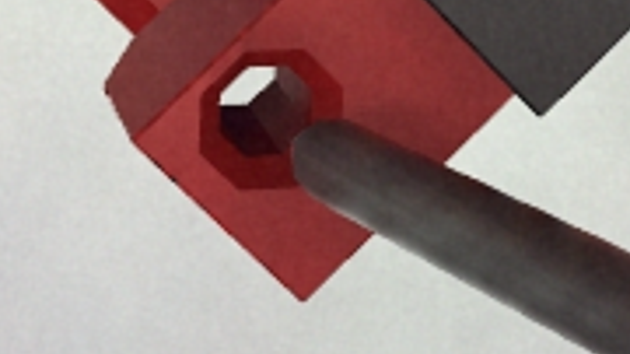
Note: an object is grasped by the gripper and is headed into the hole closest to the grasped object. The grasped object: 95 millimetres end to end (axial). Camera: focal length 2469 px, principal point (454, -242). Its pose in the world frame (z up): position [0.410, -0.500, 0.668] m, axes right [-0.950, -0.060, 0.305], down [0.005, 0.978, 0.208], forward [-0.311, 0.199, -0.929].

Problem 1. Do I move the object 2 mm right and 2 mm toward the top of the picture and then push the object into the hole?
Not yet. That move goes the wrong way. Tilt the object's rear end 10 degrees left and 7 degrees toward the bottom of the picture, pivoting on its leading end. Shift the object 2 mm left and 2 mm toward the top of the picture. Then push it straight in.
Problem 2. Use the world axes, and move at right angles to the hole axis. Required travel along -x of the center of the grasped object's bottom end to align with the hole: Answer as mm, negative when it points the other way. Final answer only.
-2
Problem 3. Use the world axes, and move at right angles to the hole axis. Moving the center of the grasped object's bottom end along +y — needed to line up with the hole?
no
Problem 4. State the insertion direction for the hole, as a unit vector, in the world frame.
[0.00, 0.00, -1.00]
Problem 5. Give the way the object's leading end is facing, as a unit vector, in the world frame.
[0.16, 0.14, -0.98]
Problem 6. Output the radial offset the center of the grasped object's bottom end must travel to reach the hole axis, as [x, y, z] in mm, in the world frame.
[2.2, -1.5, 0.0]
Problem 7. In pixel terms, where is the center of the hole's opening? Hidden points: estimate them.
(271, 120)
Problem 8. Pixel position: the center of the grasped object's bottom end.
(303, 145)
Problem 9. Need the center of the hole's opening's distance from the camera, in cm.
19.5 cm
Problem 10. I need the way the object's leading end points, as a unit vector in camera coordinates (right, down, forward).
[-0.46, -0.07, 0.88]
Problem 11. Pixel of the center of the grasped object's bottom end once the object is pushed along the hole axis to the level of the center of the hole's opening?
(298, 136)
